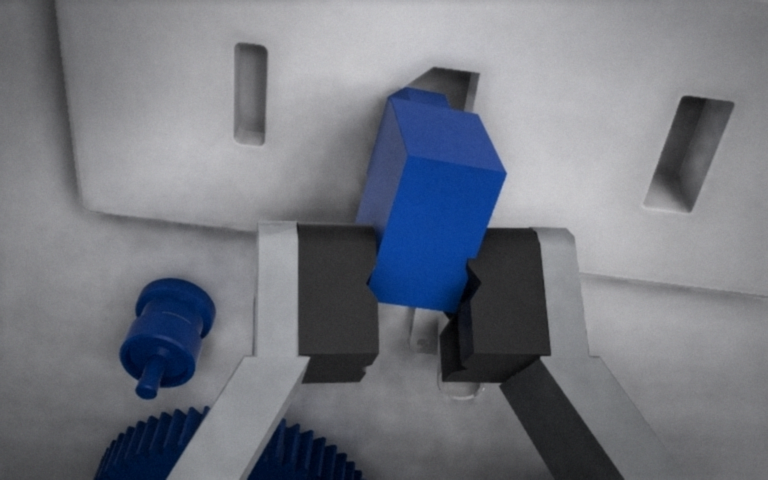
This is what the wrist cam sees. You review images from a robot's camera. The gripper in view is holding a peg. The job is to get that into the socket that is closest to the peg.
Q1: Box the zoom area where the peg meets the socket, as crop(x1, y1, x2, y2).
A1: crop(260, 0, 570, 310)
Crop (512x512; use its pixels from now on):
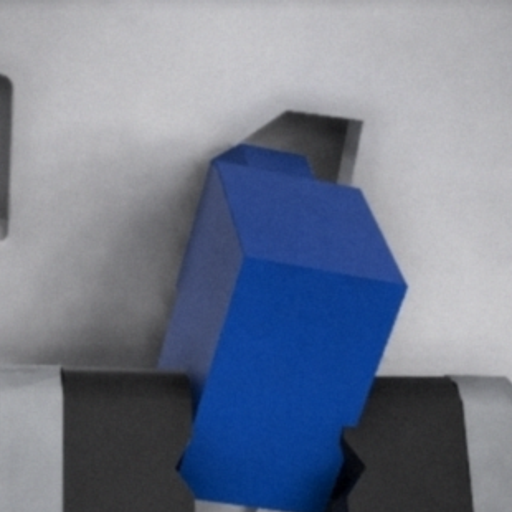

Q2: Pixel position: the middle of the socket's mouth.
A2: [287, 208]

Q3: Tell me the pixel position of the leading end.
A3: [236, 232]

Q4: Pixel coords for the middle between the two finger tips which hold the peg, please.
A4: [243, 380]

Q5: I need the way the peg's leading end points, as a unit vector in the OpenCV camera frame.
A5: [-0.12, -0.54, 0.83]

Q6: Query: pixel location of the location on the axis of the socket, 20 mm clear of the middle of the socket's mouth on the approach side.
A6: [282, 340]

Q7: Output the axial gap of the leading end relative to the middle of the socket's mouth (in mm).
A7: 2.1

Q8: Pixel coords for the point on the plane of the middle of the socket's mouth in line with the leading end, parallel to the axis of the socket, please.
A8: [237, 220]

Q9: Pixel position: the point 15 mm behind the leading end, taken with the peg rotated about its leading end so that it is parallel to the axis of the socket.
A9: [227, 330]

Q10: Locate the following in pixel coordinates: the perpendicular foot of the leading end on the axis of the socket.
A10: [286, 220]

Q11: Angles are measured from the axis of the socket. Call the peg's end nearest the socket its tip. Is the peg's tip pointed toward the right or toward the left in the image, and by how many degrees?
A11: Toward the left, 10°

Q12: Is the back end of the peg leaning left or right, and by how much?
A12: Right, 10°

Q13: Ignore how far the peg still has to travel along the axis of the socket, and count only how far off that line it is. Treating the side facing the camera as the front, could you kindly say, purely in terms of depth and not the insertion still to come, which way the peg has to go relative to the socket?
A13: Toward the front

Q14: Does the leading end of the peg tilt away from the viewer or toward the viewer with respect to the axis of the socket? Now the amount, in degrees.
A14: 5° away

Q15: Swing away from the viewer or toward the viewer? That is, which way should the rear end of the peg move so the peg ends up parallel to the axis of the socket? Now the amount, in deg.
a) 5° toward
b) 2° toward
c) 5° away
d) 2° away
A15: c

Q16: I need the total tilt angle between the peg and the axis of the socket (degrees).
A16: 12
